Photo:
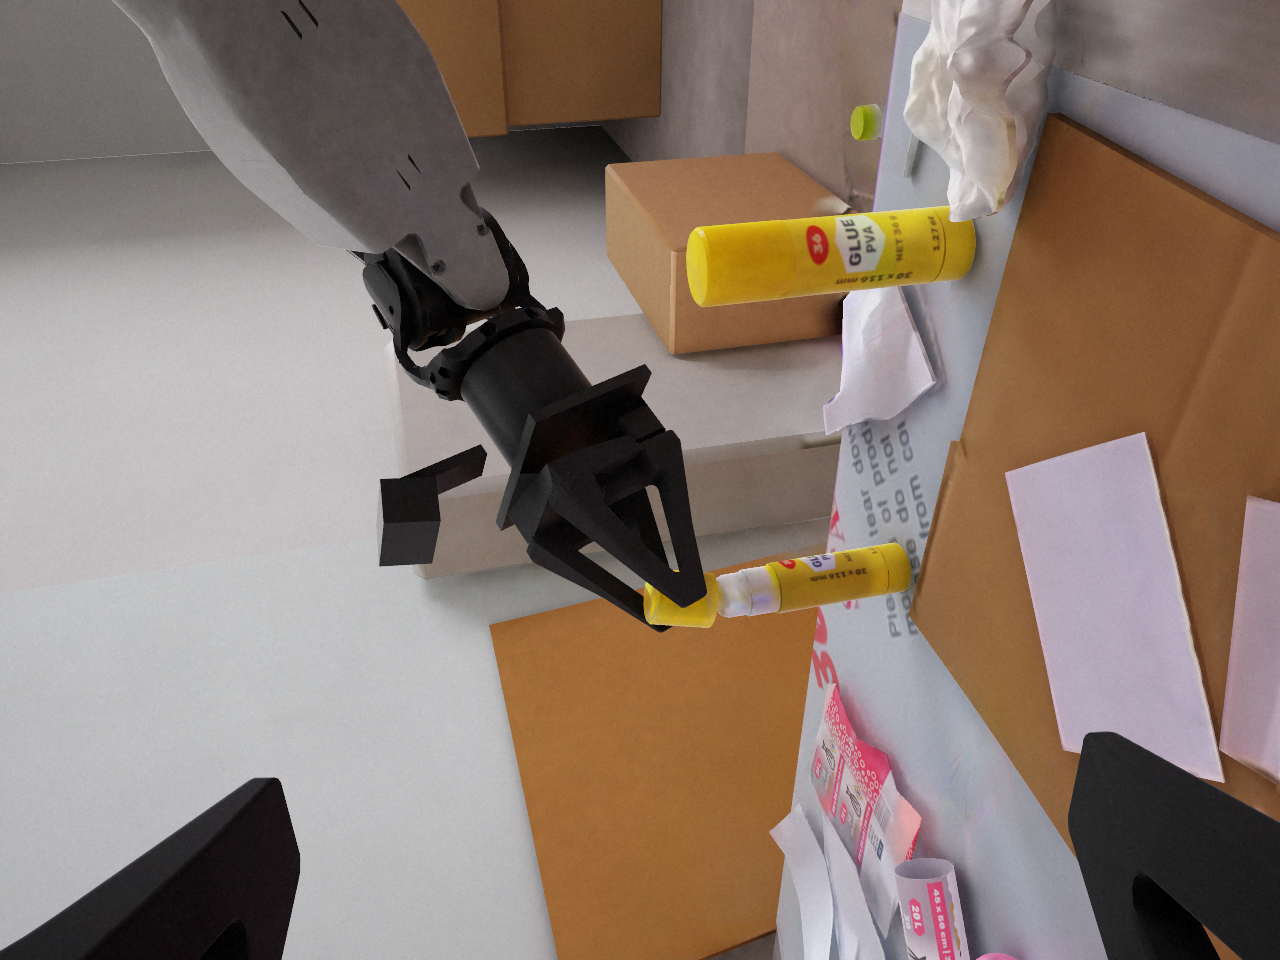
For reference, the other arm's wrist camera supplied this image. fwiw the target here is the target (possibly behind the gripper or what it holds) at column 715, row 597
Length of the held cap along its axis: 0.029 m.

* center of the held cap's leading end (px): (709, 600)
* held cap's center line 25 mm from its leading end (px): (658, 596)
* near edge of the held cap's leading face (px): (718, 599)
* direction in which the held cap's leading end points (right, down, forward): [0.97, 0.10, 0.24]
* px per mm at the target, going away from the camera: 0.6
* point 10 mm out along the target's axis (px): (696, 601)
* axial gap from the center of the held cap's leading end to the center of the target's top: 5.3 mm
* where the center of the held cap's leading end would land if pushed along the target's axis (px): (720, 598)
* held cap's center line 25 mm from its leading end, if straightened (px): (658, 609)
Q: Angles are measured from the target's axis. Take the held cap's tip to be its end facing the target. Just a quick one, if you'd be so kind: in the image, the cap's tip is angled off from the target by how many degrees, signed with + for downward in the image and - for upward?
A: +13°
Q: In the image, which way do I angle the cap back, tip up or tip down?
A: Tip up
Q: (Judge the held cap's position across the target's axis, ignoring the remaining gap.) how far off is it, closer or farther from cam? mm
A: closer, 7.3 mm
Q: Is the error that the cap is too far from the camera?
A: No
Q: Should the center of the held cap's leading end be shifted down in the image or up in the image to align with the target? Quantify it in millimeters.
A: up, 0.6 mm
